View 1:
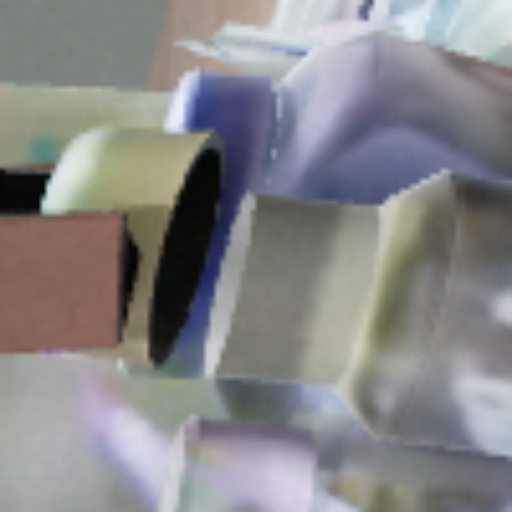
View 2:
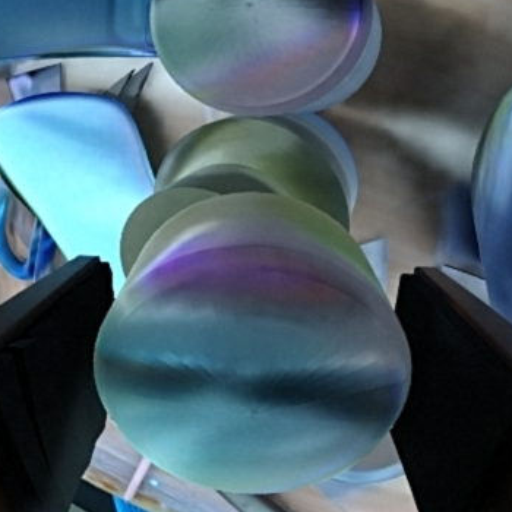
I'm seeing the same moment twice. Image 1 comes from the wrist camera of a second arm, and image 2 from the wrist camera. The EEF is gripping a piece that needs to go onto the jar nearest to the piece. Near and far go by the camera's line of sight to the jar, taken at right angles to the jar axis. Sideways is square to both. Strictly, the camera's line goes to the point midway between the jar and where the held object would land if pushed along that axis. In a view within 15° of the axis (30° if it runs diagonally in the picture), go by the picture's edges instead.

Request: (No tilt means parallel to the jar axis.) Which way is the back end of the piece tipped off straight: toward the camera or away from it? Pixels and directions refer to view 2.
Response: The back end is tipped toward the camera.

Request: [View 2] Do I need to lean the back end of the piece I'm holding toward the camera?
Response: No.

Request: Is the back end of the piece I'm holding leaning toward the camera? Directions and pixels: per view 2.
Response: Yes.

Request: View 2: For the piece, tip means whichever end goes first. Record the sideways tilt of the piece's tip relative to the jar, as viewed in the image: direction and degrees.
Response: Left, 13°

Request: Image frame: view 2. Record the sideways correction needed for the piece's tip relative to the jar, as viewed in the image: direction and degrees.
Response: Right, 13°

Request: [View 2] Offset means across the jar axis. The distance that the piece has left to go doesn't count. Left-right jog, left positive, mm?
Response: 13.6 mm

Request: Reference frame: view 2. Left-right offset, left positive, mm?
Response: -13.6 mm
